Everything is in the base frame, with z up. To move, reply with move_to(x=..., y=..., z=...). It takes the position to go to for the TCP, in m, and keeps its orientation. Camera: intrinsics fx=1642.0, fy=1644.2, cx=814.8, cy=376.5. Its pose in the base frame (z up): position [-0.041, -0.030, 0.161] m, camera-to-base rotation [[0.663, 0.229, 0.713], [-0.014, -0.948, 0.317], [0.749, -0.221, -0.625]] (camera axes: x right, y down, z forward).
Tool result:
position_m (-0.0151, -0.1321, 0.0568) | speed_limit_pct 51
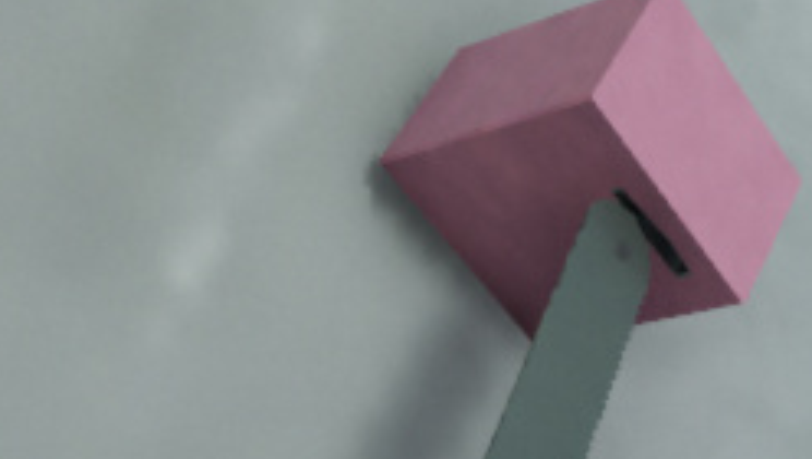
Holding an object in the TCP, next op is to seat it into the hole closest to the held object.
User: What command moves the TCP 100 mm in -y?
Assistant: move_to(x=-0.0151, y=-0.2321, z=0.0568)
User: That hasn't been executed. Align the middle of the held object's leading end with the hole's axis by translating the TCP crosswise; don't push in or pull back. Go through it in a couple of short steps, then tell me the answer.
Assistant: Now at (-0.0151, -0.1321, 0.0568)
Move by (0.0033, -0.0018, -0.0006)
x: -0.0151 + 0.0033 = -0.0118
y: -0.1321 - 0.0018 = -0.1339
z: 0.0568 - 0.0006 = 0.0562
Answer: move_to(x=-0.0118, y=-0.1339, z=0.0562)
